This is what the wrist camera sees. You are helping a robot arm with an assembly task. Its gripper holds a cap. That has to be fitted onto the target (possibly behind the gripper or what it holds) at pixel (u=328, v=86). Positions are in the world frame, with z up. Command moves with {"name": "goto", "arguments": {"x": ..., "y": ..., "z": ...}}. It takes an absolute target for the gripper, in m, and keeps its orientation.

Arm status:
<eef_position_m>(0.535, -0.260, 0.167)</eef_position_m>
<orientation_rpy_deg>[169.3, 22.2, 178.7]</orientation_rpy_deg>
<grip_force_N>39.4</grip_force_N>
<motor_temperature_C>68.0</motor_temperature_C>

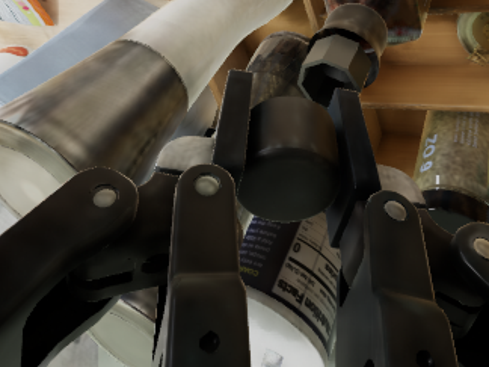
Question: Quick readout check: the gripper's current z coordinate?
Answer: 0.167
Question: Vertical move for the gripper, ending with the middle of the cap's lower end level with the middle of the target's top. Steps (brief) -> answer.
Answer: Now at (0.535, -0.260, 0.167)
Move by (0.000, 0.000, -0.025)
x: 0.535 + 0.000 = 0.535
y: -0.260 + 0.000 = -0.260
z: 0.167 - 0.025 = 0.142
So: {"name": "goto", "arguments": {"x": 0.535, "y": -0.260, "z": 0.142}}
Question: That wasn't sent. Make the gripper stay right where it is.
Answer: {"name": "goto", "arguments": {"x": 0.535, "y": -0.260, "z": 0.167}}
